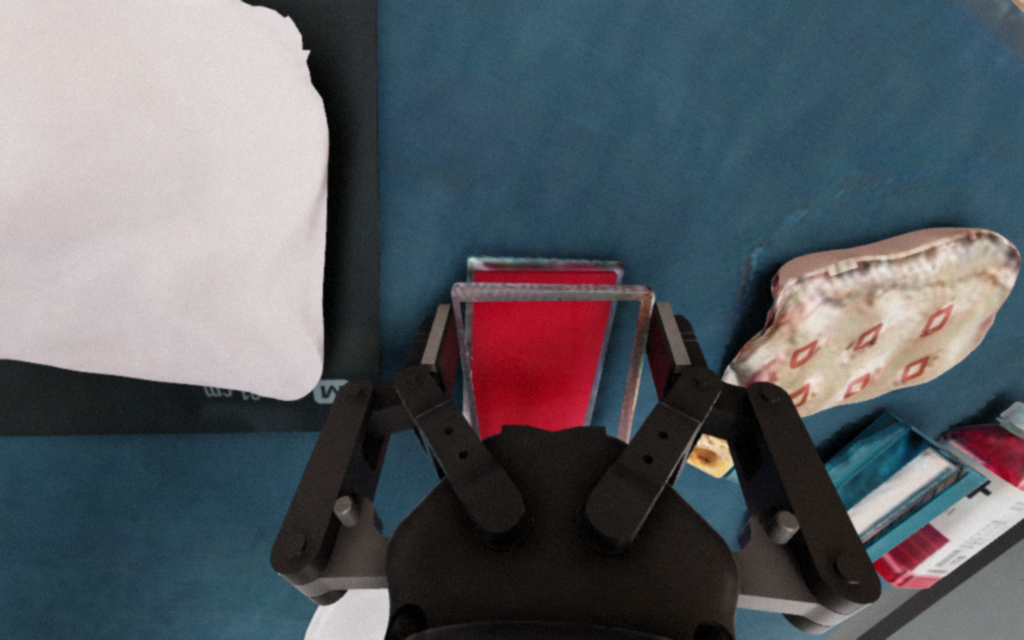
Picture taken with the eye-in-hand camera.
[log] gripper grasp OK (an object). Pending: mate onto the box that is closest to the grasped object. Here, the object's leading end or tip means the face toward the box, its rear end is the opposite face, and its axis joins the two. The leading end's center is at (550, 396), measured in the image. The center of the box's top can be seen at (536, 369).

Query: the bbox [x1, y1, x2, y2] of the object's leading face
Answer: [451, 280, 657, 475]

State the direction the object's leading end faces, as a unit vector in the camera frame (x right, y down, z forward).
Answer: [0.05, -0.58, 0.81]

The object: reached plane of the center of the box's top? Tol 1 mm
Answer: No

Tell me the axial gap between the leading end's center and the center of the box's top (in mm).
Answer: 27.6

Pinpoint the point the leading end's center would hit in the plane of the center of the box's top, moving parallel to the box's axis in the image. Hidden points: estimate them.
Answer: (537, 363)

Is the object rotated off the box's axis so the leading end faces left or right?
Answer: Right

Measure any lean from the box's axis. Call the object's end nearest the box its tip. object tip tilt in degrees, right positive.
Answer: 15

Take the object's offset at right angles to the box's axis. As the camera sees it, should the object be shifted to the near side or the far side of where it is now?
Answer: the far side

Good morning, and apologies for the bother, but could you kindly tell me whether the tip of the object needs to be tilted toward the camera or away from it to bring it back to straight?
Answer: Away

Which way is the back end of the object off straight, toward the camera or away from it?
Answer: Away from the camera, by 2°.

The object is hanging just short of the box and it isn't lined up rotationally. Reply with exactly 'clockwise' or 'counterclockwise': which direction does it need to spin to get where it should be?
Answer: clockwise

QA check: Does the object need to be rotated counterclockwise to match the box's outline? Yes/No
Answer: No

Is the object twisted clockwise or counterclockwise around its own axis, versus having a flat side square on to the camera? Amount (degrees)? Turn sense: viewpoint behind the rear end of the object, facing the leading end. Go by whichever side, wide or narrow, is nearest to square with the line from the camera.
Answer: 2 degrees clockwise
